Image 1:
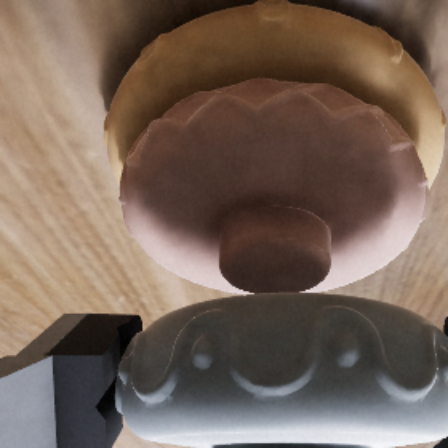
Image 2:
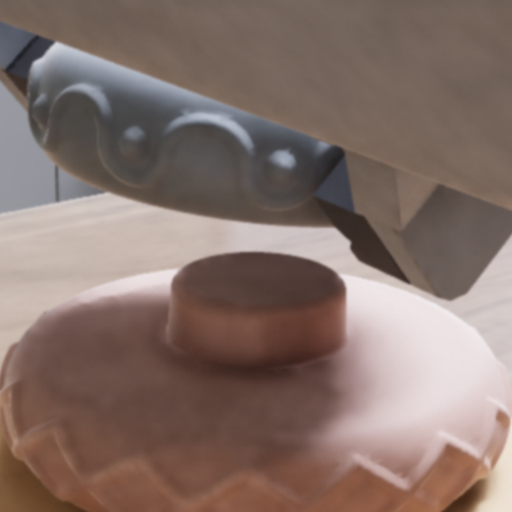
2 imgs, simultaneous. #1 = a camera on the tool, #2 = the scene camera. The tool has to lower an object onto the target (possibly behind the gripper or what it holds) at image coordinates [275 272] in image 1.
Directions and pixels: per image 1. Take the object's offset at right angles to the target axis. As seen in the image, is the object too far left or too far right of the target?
Too far right
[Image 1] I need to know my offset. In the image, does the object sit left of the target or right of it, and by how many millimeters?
Right of it, 3 mm
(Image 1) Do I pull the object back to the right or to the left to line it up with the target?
left
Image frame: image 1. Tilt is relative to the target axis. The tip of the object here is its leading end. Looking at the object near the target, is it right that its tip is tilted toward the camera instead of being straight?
Yes
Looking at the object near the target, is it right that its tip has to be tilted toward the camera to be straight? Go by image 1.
No
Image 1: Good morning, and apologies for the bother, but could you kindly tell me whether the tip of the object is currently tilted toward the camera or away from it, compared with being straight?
Toward
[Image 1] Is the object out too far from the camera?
No
